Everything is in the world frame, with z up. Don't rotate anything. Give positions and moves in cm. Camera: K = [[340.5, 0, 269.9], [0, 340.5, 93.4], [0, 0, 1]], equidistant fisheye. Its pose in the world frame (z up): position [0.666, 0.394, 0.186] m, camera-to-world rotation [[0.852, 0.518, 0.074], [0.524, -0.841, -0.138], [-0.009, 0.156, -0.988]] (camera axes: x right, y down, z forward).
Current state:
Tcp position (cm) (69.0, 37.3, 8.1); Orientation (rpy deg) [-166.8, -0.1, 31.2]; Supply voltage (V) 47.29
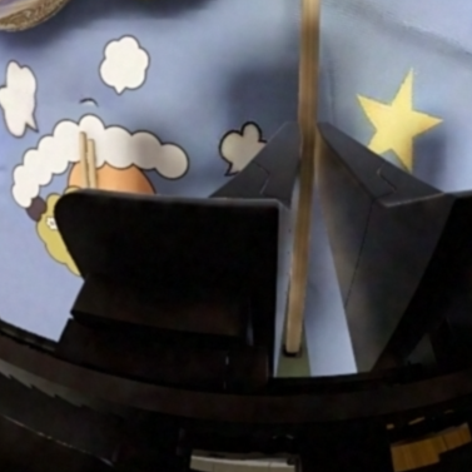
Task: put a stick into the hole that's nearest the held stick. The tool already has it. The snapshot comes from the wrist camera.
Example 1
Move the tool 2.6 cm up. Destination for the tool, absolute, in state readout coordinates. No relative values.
(69.0, 37.3, 10.7)
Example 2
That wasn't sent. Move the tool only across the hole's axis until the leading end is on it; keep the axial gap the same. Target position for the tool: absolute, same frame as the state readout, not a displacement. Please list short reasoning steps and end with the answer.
Now at (69.0, 37.3, 8.1)
Move by (0.0, 0.0, 0.1)
x: 69.0 + 0.0 = 69.0
y: 37.3 + 0.0 = 37.3
z: 8.1 + 0.1 = 8.2
Final answer: (69.0, 37.3, 8.2)
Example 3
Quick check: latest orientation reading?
[-166.8, -0.1, 31.2]
